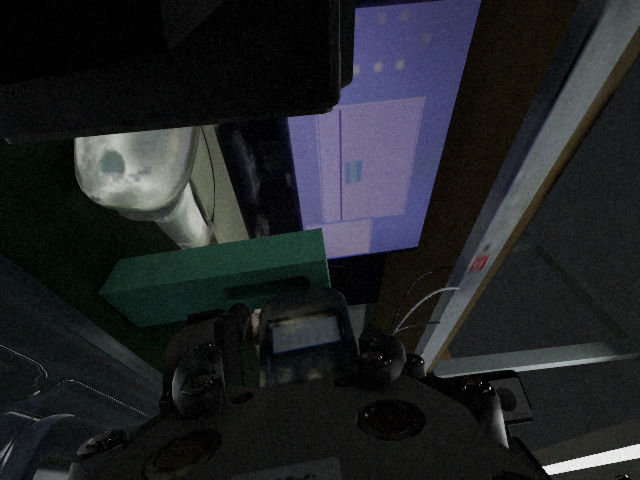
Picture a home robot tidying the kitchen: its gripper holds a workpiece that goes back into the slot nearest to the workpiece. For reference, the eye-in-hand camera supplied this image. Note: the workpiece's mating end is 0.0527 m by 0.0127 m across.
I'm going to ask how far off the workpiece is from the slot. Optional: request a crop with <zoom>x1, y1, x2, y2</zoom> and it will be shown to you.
<zoom>150, 160, 420, 430</zoom>
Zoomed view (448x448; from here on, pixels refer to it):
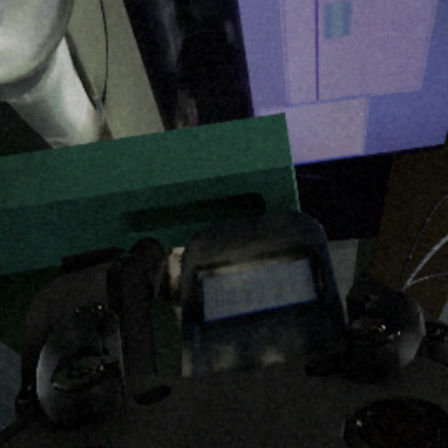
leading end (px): [250, 222]
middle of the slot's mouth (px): [193, 214]
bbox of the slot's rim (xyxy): [113, 190, 268, 237]
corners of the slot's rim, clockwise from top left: [113, 213], [262, 190], [268, 216], [128, 237]
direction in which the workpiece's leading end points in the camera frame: [-0.15, -0.76, 0.63]
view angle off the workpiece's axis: 62°
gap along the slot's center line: 3.5 mm
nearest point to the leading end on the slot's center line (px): [192, 222]
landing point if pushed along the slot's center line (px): [250, 214]
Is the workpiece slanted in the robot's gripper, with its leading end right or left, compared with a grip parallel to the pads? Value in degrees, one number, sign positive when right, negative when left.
-1
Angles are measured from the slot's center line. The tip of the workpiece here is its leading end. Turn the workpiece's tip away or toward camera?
away
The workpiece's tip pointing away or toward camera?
toward
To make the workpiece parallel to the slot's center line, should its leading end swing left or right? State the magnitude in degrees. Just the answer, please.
4° right
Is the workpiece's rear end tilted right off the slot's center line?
yes
